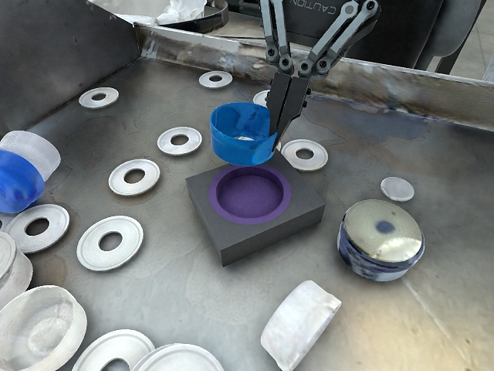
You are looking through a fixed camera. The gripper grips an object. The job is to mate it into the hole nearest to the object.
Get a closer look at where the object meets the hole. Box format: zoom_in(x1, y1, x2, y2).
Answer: zoom_in(180, 90, 340, 250)
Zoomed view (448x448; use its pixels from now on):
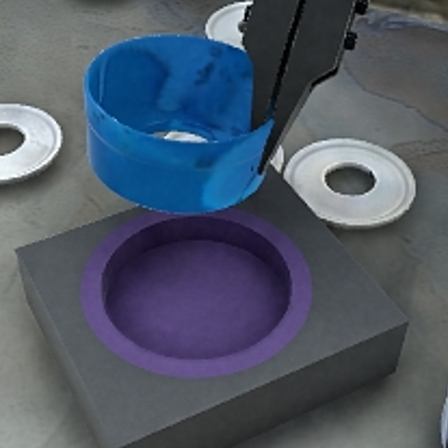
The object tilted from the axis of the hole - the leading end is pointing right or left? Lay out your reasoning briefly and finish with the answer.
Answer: Leading end at (177, 160)
20 mm back along its center line: (182, 107)
If it were straight, that would be at (175, 109)
The difference has a component of 7.6 px right
At about 3.31 px/mm, that's 7.6 / 3.31 = 2.3 mm
Its upper end leans asin(2.3 / 20) = 7° that way, so its leading end points left
So: Left
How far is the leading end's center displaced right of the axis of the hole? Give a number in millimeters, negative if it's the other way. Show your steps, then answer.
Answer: Leading end at (177, 160), hole at (196, 282)
Gap along the axis ≈ 26.5 mm
Pushed straight in, it lands at (179, 220)
Its miss has a component of 14.6 px left
Scale that way ≈ 3.02 px/mm
Offset = 14.6 / 3.02 = 4.8 mm
So: -4.8
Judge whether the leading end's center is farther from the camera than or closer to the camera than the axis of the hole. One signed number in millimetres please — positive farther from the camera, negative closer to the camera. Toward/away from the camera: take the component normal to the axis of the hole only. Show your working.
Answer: Leading end at (177, 160), hole at (196, 282)
Gap along the axis ≈ 26.5 mm
Pushed straight in, it lands at (179, 220)
Its miss has a component of 62.7 px farther from the camera
Scale that way ≈ 2.18 px/mm
Offset = 62.7 / 2.18 = 28.8 mm
So: +28.8
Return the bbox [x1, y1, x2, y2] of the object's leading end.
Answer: [90, 111, 263, 217]
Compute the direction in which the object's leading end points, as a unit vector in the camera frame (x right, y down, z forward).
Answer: [-0.09, 0.72, 0.69]
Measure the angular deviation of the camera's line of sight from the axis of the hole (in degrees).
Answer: 42
